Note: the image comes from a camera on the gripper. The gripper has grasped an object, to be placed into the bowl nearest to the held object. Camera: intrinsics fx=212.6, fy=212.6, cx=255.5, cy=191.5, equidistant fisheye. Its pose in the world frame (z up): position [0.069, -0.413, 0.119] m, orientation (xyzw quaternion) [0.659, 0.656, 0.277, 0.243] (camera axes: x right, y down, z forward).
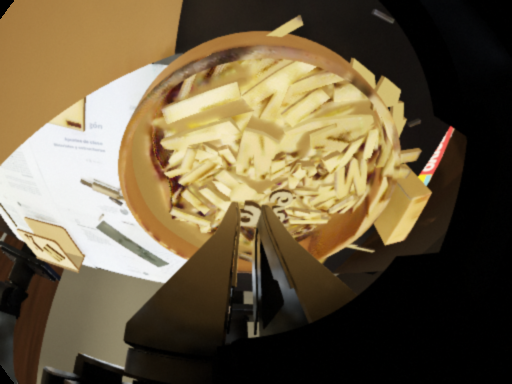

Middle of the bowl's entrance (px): (264, 210)
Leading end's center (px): (248, 212)
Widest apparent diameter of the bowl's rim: 270 px
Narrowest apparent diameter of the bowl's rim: 210 px
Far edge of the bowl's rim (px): (265, 270)
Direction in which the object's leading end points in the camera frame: [-0.02, -0.69, 0.72]
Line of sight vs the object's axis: 49 degrees
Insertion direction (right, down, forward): [-0.05, -0.68, 0.73]
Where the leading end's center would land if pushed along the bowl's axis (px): (248, 211)
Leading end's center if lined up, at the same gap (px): (264, 211)
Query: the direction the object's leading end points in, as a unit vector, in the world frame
[-0.01, 0.02, -1.00]
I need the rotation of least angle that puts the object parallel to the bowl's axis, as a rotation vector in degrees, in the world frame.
[-1, 0, 0]
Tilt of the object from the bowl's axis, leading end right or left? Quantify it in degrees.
Right, 1 degree
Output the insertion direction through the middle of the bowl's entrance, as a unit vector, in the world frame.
[0.00, 0.00, -1.00]
